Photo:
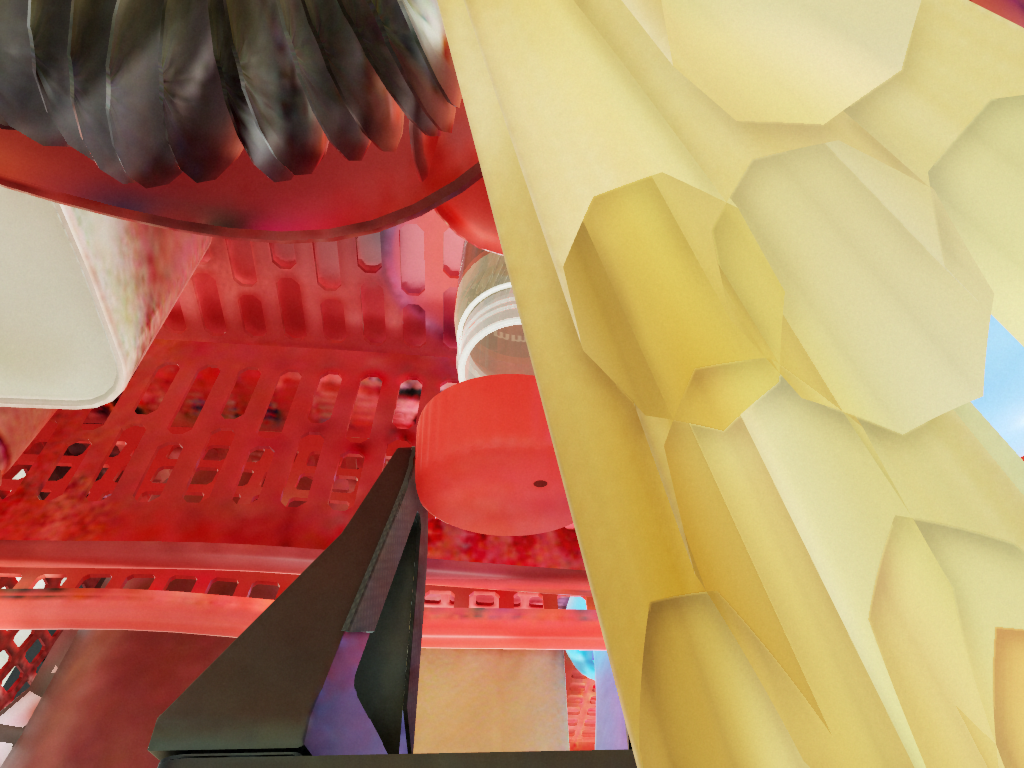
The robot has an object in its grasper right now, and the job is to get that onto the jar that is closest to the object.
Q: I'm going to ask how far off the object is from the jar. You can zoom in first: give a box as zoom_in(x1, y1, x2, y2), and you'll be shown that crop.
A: zoom_in(310, 230, 650, 570)
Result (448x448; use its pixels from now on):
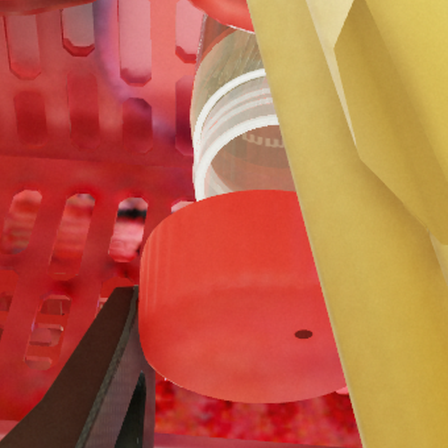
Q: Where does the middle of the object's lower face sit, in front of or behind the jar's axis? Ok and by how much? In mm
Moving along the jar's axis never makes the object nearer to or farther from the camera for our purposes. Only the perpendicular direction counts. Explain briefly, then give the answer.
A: Leading end at [264, 265], jar at [283, 192]
Gap along the axis ≈ 21.7 mm
Pushed straight on, it lands at [265, 191]
Its miss has a component of 1.0 px toward the viewer
Scale that way ≈ 4.12 px/mm
Offset = 1.0 / 4.12 = 0.2 mm
Answer: 0.2 mm in front
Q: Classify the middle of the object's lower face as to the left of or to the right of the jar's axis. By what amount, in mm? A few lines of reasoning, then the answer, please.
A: Leading end at [264, 265], jar at [283, 192]
Gap along the axis ≈ 21.7 mm
Pushed straight on, it lands at [265, 191]
Its miss has a component of 17.8 px to the left
Scale that way ≈ 5.16 px/mm
Offset = 17.8 / 5.16 = 3.4 mm
Answer: 3.4 mm left
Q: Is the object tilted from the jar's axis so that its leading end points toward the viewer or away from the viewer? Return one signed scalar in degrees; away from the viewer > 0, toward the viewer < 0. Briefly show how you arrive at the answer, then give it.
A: Leading end at [264, 265]
10 mm back along its center line: [264, 314]
If it were straight, that would be at [263, 305]
The difference has a component of 10.5 px away from the viewer
At about 4.3 px/mm, that's 10.5 / 4.3 = 2.4 mm
Its tail end leans asin(2.4 / 10) = 14° that way, so its leading end points toward the viewer
Answer: -14
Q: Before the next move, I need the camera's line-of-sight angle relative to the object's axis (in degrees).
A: 56
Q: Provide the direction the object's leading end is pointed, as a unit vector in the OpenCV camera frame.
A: [0.00, -0.79, 0.62]
